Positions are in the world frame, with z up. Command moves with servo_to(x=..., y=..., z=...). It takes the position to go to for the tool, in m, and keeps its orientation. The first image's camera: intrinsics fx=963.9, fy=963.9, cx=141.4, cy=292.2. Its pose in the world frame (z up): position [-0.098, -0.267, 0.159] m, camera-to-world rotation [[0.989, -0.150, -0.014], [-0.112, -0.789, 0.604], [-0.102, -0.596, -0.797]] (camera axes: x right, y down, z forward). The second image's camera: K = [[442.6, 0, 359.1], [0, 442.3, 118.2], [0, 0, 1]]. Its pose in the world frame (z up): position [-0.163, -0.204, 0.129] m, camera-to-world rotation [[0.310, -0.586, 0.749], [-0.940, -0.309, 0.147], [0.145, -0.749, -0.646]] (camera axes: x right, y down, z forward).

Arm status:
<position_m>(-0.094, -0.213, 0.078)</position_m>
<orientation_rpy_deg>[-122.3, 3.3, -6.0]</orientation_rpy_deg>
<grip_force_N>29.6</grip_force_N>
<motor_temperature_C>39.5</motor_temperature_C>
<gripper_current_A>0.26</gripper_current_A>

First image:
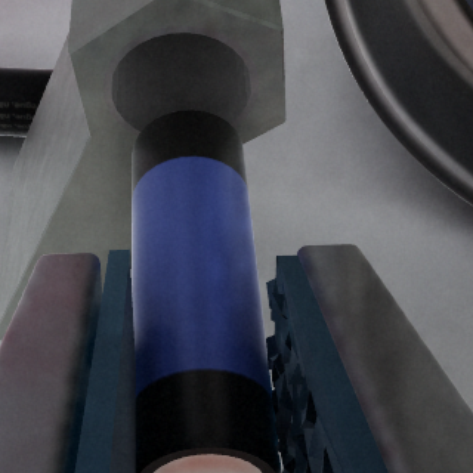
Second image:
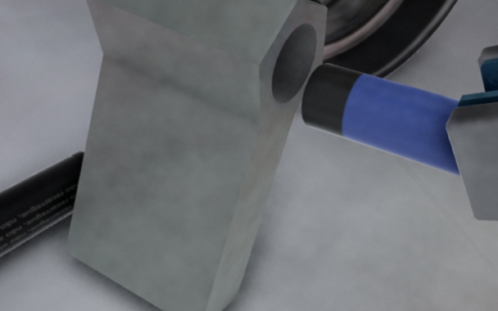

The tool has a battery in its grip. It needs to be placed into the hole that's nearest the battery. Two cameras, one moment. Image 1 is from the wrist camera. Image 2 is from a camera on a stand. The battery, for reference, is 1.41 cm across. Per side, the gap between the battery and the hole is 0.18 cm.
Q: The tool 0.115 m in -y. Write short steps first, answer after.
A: Now at (-0.094, -0.213, 0.078)
Move by (0.000, -0.115, 0.000)
x: -0.094 + 0.000 = -0.094
y: -0.213 - 0.115 = -0.328
z: 0.078 + 0.000 = 0.078
Answer: servo_to(x=-0.094, y=-0.328, z=0.078)
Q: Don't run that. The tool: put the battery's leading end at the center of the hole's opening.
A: servo_to(x=-0.094, y=-0.209, z=0.084)
